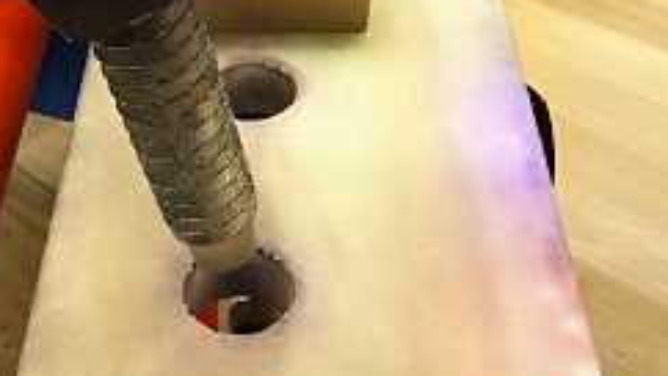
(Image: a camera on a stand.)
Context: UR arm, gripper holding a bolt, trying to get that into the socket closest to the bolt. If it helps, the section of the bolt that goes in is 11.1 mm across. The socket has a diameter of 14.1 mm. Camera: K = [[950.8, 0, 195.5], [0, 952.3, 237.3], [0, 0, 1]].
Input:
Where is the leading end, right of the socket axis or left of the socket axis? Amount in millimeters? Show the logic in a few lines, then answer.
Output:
Leading end at (225, 249), socket at (238, 288)
Gap along the axis ≈ 7.5 mm
Pushed straight in, it lands at (227, 287)
Its miss has a component of 11.6 px left
Scale that way ≈ 7.74 px/mm
Offset = 11.6 / 7.74 = 1.5 mm
So: Left, 1.5 mm

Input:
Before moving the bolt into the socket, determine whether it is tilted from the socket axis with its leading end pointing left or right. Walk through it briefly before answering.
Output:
Leading end at (225, 249)
30 mm back along its center line: (158, 61)
If it were straight, that would be at (217, 51)
The difference has a component of 59.8 px left
At about 9.95 px/mm, that's 59.8 / 9.95 = 6.0 mm
Its top leans asin(6.0 / 30) = 12° that way, so its leading end points right
So: Right
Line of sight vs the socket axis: 39 degrees
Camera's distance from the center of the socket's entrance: 12.3 cm
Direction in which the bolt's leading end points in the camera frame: [0.25, 0.64, 0.73]
